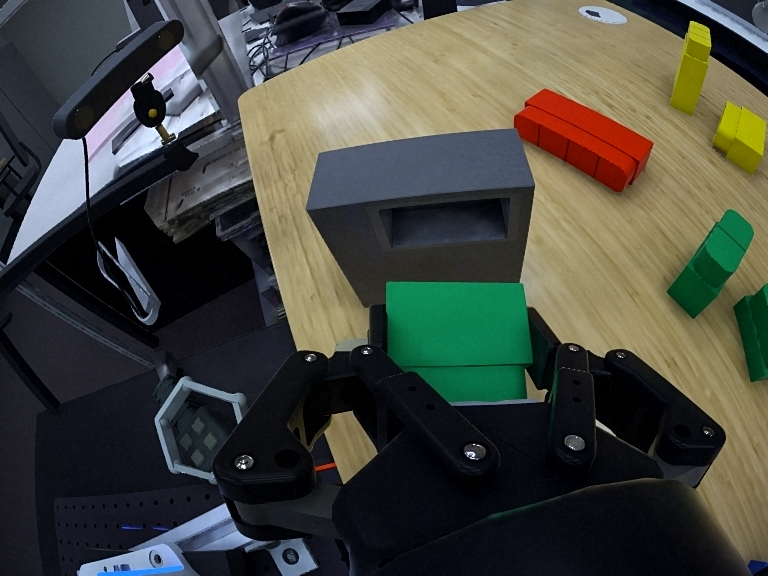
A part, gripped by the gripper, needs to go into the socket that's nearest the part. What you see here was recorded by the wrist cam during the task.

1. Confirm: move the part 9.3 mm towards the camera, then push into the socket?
Not yet. Swing the part's tail end 4.0° towards the camera, pivoting on its leading end. Roll it 13.0° counterclockwise, as seen from its tail end. Then make that move, and push it straight in.
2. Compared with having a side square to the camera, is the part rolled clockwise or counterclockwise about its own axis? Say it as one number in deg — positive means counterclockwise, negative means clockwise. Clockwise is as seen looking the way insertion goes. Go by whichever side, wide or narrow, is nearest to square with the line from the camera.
-11.5
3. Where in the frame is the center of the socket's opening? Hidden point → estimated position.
(446, 224)
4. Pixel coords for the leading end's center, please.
(451, 296)
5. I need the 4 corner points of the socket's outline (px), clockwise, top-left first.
(377, 209), (510, 197), (507, 238), (391, 248)
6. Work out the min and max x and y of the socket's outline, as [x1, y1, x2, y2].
[377, 197, 510, 248]
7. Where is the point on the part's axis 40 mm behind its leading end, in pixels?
(456, 379)
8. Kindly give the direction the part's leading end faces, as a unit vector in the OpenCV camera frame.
[0.01, -0.90, 0.43]
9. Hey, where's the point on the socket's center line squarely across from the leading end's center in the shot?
(450, 287)
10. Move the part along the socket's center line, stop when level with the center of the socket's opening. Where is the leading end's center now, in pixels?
(447, 235)
